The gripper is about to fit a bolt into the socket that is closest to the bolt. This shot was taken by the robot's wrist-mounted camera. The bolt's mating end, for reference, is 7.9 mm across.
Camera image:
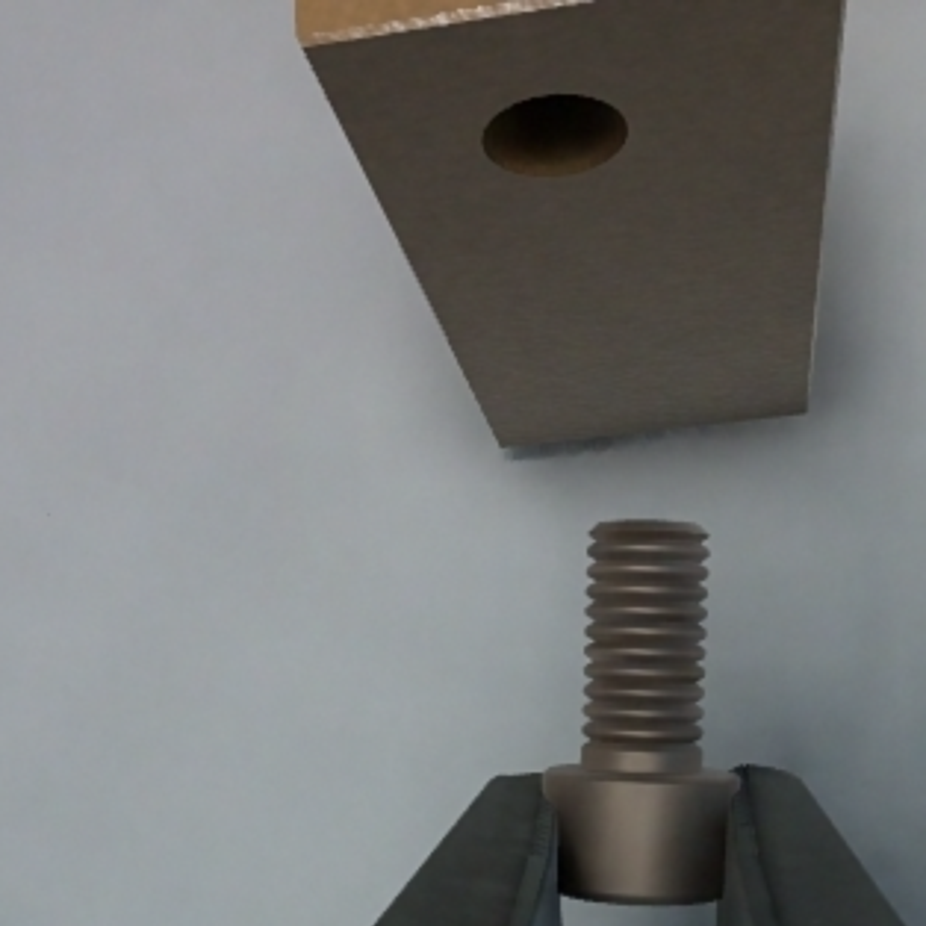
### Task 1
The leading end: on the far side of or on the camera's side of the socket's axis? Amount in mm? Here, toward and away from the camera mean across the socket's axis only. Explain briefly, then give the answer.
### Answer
Leading end at (648, 524), socket at (554, 137)
Gap along the axis ≈ 30.0 mm
Pushed straight in, it lands at (619, 98)
Its miss has a component of 32.3 px towards the camera
Scale that way ≈ 8.26 px/mm
Offset = 32.3 / 8.26 = 3.9 mm
Answer: camera's side, 3.9 mm
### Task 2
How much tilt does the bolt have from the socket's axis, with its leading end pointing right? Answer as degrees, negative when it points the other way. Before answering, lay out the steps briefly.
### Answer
Leading end at (648, 524)
20 mm back along its center line: (639, 831)
If it were straight, that would be at (670, 831)
The difference has a component of 29.7 px left
At about 15.64 px/mm, that's 29.7 / 15.64 = 1.9 mm
Its tail end leans asin(1.9 / 20) = 5° that way, so its leading end points right
Answer: 5
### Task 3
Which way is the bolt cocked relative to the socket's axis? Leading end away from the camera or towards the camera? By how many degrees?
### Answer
towards, 12°
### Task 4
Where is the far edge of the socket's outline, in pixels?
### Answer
(558, 176)
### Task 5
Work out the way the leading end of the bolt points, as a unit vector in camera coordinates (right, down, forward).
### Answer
[0.02, -1.00, -0.07]
